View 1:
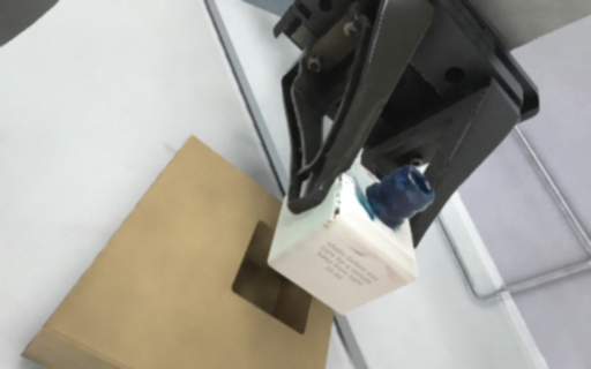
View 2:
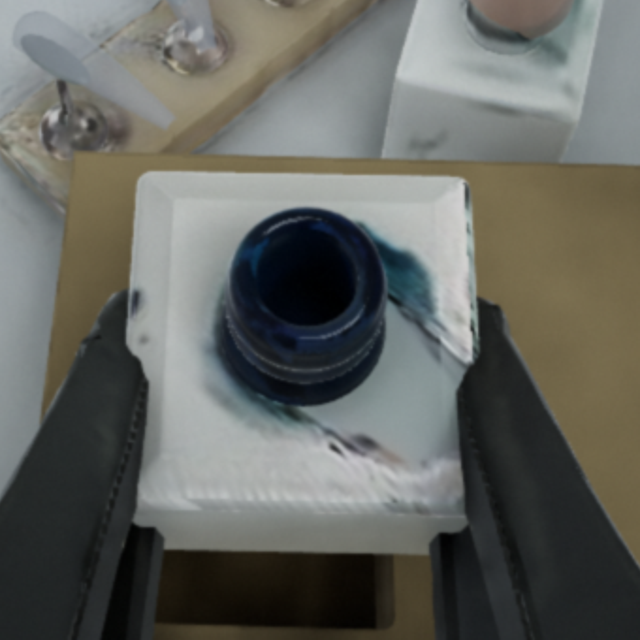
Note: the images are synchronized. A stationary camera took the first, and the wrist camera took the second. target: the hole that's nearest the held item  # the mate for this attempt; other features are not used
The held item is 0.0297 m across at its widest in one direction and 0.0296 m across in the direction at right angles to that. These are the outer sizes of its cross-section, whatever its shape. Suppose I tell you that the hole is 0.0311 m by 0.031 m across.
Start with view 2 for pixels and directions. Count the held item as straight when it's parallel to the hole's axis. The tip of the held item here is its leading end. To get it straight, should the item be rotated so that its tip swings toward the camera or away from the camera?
Toward the camera
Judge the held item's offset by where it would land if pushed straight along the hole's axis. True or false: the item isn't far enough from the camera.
False
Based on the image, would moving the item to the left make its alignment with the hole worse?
No
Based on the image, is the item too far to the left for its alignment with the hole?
No
